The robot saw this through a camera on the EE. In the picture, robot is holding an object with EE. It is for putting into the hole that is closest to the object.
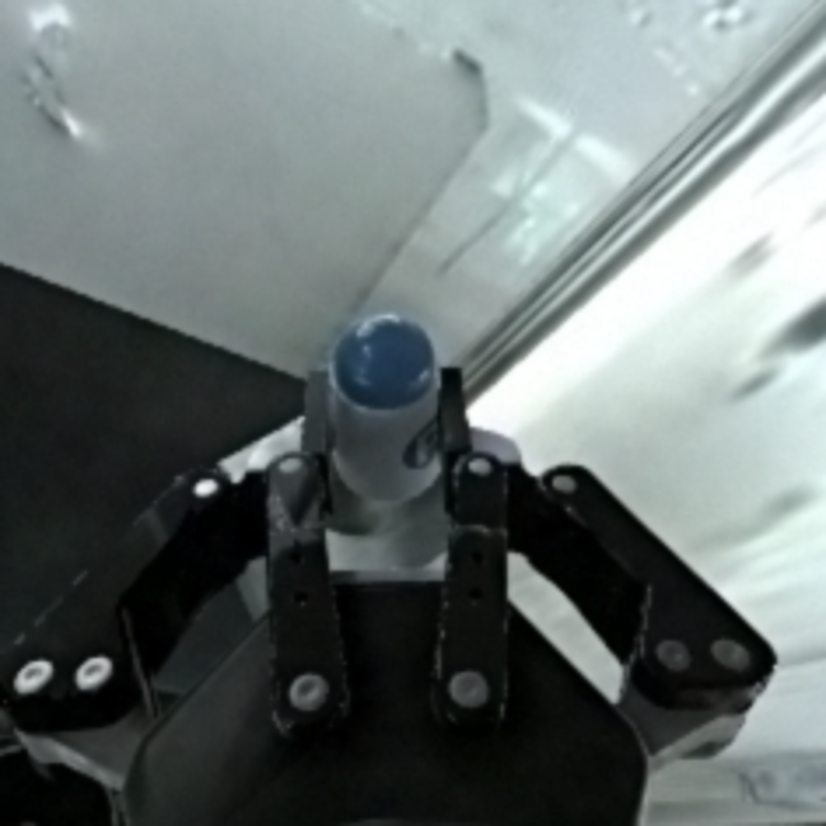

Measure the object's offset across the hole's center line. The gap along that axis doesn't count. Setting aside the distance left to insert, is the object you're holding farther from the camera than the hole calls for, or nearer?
Farther
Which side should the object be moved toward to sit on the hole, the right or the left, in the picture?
left
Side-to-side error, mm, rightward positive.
10.2 mm
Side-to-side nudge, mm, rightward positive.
-10.2 mm
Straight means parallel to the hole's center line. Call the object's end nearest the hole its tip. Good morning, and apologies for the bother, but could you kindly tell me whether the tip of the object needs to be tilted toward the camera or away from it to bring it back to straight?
Toward
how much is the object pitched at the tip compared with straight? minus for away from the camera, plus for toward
-6°
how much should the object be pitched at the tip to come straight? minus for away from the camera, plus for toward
+6°
